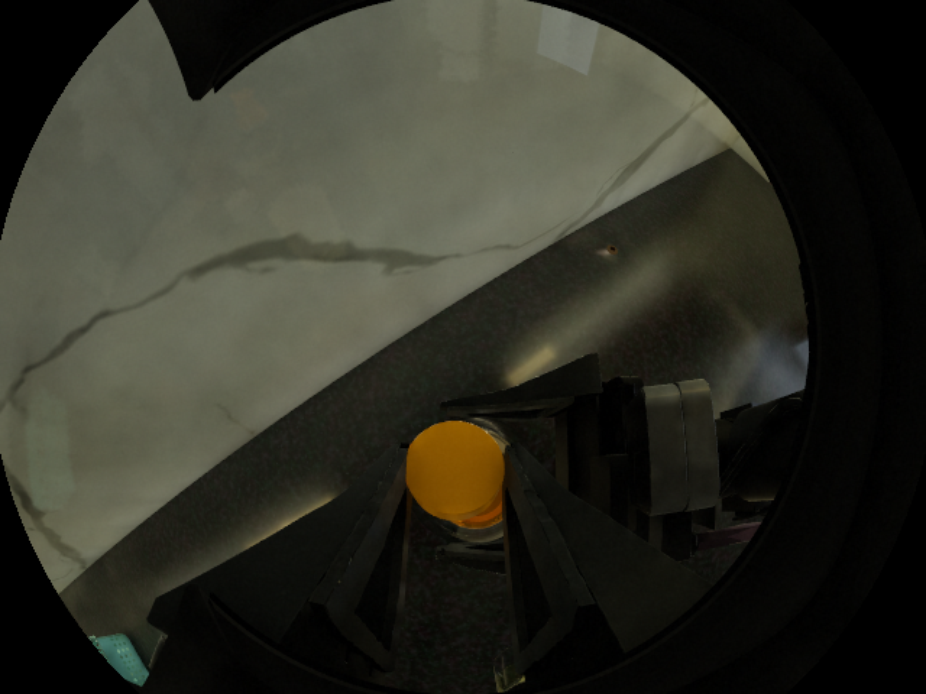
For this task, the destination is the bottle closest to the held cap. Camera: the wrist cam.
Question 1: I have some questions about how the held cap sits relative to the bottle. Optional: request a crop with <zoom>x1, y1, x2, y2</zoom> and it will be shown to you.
<zoom>350, 380, 540, 570</zoom>
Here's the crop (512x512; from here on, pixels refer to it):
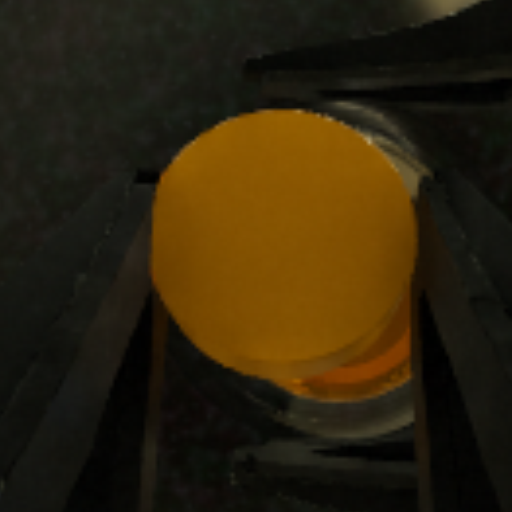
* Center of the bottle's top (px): [343, 297]
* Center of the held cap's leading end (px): [282, 258]
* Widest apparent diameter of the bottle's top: 204 px
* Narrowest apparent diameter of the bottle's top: 196 px
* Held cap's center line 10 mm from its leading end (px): [281, 237]
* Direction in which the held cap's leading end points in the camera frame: [-0.01, 0.58, 0.81]
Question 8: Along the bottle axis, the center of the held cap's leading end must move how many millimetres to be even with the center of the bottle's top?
Hard to tell from nearly end-on: probably 0 to 9 mm. A side view would help.
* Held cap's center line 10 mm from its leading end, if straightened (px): [279, 259]
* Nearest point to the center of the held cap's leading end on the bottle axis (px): [344, 299]
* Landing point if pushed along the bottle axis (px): [284, 257]
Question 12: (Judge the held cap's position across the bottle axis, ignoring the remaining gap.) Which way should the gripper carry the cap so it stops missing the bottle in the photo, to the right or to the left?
It should carry it to the right.
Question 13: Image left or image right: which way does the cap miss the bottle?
Image left
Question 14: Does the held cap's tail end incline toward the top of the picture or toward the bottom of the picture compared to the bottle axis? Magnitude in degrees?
Up, 14 deg
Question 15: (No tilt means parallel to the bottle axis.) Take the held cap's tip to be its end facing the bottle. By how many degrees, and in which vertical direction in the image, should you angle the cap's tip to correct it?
14° up
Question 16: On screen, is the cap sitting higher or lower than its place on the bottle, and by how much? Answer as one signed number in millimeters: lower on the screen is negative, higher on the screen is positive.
+5 mm
